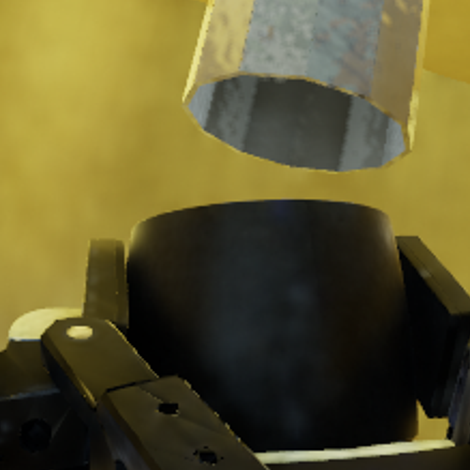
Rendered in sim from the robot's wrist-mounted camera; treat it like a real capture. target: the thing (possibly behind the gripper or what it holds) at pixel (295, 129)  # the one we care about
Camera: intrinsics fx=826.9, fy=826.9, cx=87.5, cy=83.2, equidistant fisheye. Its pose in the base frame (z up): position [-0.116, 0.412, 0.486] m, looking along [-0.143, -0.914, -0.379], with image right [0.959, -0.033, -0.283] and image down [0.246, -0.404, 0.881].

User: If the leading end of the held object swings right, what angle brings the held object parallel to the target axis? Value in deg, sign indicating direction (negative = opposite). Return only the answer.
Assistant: 15
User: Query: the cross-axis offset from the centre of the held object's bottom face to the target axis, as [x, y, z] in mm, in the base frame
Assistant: [3.2, -4.8, 0.0]
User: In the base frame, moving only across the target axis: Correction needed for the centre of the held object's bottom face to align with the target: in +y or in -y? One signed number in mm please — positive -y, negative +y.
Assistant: 4.8
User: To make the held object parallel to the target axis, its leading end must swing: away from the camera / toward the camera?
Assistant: Away
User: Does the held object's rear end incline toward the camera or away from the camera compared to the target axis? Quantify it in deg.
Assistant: Away, 5 degrees
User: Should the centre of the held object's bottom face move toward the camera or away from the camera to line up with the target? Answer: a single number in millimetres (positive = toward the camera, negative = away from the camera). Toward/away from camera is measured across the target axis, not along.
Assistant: -5.1
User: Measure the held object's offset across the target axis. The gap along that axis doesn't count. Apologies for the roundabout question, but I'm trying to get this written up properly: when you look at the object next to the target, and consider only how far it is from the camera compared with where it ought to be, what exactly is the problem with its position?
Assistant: It's too close to the camera
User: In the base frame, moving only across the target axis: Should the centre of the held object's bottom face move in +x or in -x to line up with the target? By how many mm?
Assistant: +x, 3.2 mm
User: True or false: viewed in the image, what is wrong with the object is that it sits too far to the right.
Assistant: False
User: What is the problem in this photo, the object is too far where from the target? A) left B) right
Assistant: A
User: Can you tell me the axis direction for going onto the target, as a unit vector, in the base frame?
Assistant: [0.00, 0.00, -1.00]
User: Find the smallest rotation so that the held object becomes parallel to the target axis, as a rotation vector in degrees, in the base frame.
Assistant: [-3, -15, 0]
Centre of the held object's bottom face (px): (261,226)
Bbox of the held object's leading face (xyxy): [131, 197, 391, 247]
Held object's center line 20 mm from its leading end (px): (264,327)
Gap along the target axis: 23.9 mm
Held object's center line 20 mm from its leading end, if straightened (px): (237,324)
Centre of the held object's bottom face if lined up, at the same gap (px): (272,235)
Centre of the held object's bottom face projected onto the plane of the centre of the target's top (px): (285,117)
